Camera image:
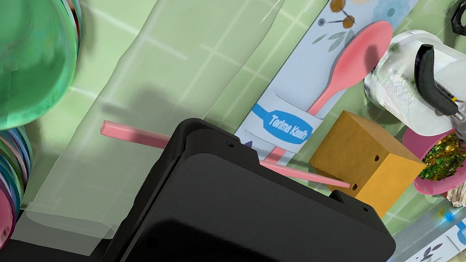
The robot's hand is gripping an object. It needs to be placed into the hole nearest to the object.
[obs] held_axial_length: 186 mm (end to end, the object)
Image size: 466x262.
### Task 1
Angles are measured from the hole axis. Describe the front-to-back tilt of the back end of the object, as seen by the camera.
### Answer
Leaning toward the camera
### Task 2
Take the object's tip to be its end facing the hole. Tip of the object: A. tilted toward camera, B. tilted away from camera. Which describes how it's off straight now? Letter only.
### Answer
B
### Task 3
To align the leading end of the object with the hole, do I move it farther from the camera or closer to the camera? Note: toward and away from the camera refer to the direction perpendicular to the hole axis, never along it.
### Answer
closer
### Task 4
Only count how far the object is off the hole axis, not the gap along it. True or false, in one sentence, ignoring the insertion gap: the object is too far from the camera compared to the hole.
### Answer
True, it is too far from the camera.
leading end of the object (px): (348, 185)
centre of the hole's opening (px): (354, 186)
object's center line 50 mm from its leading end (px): (303, 174)
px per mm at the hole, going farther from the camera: 1.0
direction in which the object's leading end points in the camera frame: [0.79, 0.23, 0.57]
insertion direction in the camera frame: [0.85, 0.25, 0.46]
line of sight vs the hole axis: 42°
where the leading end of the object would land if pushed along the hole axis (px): (350, 186)
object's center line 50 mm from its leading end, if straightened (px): (297, 172)
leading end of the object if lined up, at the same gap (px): (351, 186)
